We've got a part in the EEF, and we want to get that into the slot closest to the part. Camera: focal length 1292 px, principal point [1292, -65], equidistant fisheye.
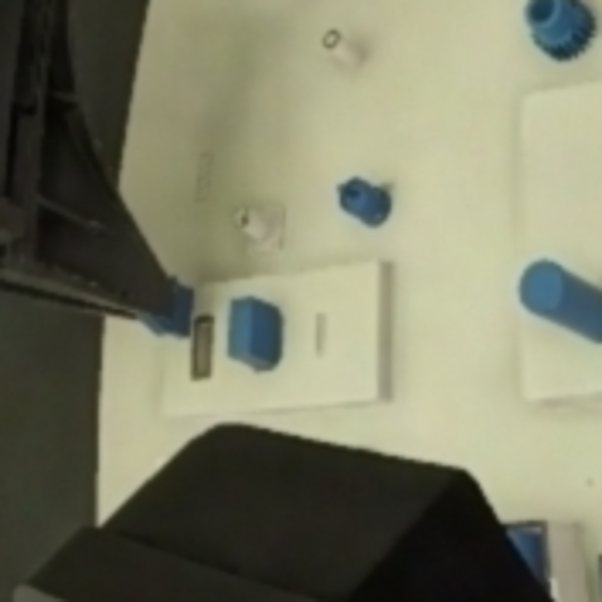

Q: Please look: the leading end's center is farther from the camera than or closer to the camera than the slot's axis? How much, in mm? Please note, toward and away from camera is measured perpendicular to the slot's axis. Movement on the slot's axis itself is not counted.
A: 2.6 mm farther

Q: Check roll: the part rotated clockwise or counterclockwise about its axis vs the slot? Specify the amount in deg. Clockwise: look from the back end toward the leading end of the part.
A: 2 degrees clockwise

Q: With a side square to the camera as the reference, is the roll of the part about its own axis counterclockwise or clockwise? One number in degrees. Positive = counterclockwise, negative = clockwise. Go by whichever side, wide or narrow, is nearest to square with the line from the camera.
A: 16

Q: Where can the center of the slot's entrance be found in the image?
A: [202, 347]

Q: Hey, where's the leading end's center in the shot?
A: [187, 314]

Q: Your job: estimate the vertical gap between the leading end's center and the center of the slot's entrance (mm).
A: 9.5

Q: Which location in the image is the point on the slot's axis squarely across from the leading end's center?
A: [185, 340]

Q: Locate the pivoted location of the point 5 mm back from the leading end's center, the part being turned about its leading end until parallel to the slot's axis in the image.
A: [178, 310]
